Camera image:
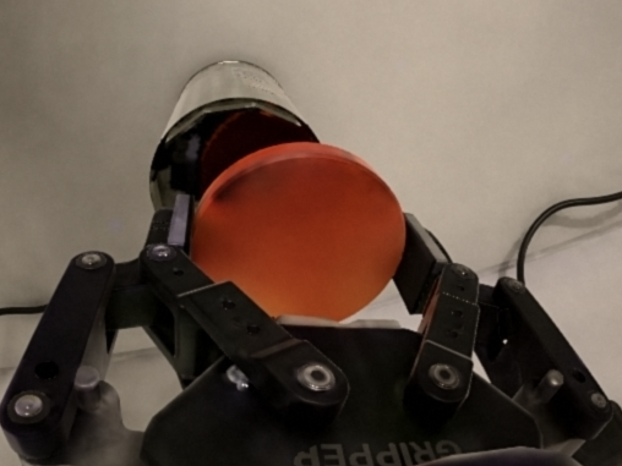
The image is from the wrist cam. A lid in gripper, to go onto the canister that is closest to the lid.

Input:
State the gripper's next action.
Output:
Tilt the lid's tail end 5° toward the viewer, pivoting on its leading end. Shift the lid 16.8 mm to the left and 14.2 mm toward the viewer. Then guide it straight on.
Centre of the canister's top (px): (241, 196)
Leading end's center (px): (296, 240)
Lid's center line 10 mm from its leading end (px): (300, 257)
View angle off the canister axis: 24°
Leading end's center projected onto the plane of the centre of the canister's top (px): (290, 219)
